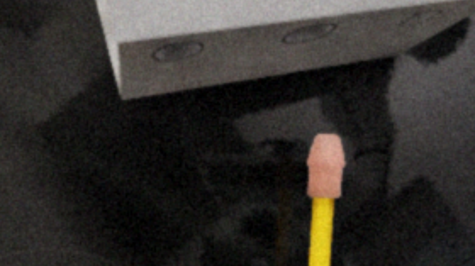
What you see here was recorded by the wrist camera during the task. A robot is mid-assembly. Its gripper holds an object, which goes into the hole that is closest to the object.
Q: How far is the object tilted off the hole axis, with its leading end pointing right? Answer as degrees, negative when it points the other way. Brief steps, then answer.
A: Leading end at (327, 134)
30 mm back along its center line: (322, 217)
If it were straight, that would be at (344, 215)
The difference has a component of 21.6 px left
At about 2.77 px/mm, that's 21.6 / 2.77 = 7.8 mm
Its tail end leans asin(7.8 / 30) = 15° that way, so its leading end points right
Answer: 15
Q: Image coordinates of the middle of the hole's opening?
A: (308, 33)
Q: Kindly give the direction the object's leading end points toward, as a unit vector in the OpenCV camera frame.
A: [0.04, -0.99, -0.16]
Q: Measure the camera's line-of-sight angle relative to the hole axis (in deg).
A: 74°
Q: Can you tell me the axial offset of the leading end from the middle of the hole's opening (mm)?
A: 35.3 mm
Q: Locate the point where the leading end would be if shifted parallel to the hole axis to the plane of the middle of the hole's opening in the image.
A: (307, 34)
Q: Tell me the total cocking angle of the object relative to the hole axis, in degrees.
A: 15°
